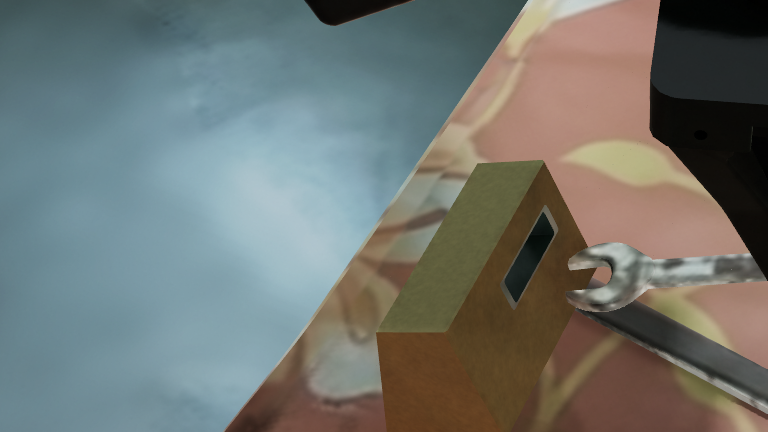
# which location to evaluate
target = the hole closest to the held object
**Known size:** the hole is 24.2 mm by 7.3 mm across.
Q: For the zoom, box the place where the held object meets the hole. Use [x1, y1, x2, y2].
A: [388, 40, 768, 420]
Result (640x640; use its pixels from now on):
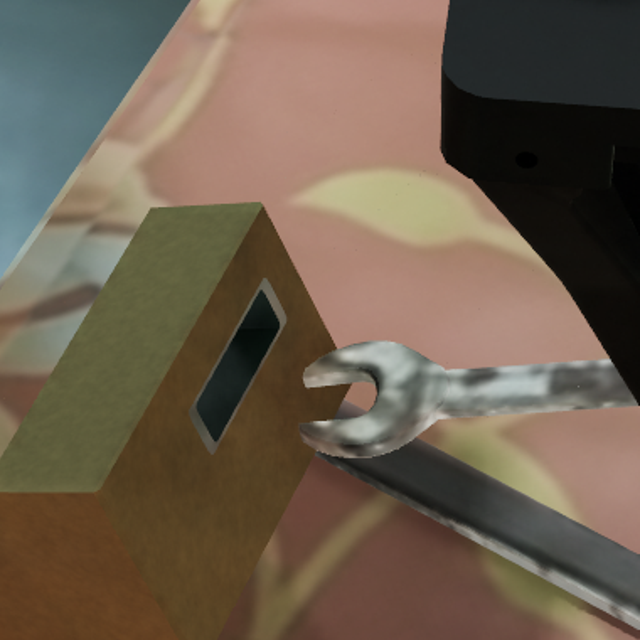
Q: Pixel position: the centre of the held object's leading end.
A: (300, 403)
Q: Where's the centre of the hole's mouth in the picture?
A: (238, 365)
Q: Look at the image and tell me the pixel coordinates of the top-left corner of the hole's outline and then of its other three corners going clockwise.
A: (261, 287), (281, 325), (215, 444), (194, 406)
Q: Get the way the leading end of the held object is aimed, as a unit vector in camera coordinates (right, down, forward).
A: [-0.94, 0.07, 0.33]
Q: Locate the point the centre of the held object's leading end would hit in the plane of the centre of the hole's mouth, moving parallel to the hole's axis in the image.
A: (275, 403)
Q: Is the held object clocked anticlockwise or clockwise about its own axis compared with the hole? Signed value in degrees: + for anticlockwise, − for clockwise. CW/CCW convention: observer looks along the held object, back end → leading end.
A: 7
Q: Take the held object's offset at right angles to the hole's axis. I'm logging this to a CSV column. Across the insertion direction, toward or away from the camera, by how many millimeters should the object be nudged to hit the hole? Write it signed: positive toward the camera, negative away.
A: 9.3
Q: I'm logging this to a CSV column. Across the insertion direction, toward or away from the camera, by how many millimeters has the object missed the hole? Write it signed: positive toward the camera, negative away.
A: -9.3
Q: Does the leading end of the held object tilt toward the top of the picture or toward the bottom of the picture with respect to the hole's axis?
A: Down
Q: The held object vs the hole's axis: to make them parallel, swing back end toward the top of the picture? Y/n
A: No
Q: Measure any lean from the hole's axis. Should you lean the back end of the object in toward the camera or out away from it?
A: toward
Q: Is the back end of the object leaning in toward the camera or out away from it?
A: away
